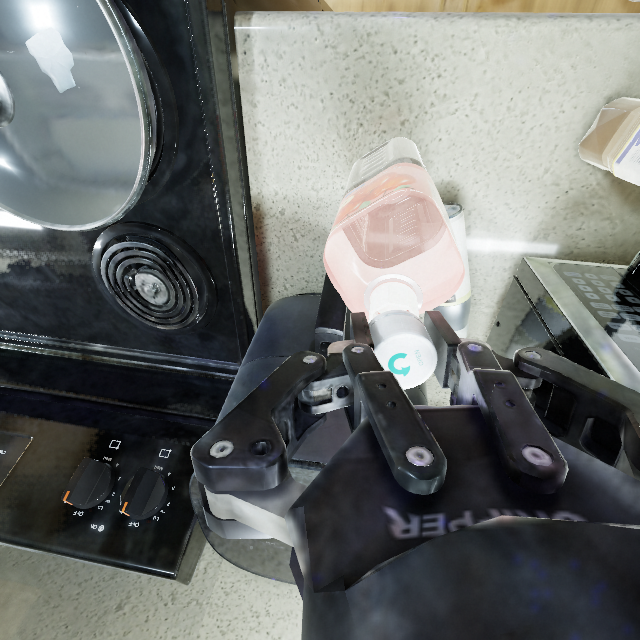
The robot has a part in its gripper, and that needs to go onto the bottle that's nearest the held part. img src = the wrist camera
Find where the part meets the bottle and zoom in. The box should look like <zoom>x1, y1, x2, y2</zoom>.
<zoom>330, 280, 460, 410</zoom>
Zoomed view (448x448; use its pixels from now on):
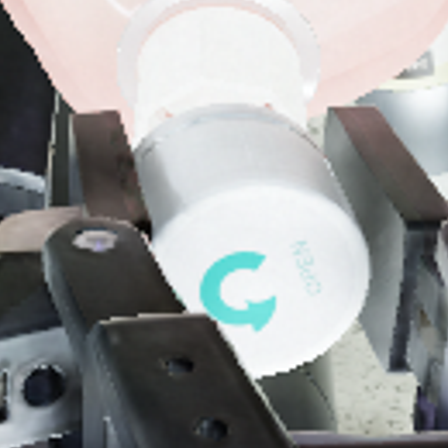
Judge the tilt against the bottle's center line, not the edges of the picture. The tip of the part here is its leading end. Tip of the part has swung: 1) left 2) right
1
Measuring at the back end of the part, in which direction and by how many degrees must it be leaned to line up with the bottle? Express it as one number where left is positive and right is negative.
+9°
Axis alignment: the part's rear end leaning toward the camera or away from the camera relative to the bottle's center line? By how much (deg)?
Toward, 9 degrees
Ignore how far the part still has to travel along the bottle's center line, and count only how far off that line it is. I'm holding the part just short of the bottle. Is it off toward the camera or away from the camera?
It's off away from the camera.
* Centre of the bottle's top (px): [216, 149]
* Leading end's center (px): [222, 197]
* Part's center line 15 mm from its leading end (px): [242, 252]
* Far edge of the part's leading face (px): [226, 287]
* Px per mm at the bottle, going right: 6.8
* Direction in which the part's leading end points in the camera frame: [0.02, -0.44, 0.90]
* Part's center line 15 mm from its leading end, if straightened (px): [223, 267]
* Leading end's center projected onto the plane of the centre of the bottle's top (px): [221, 168]
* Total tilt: 13 degrees
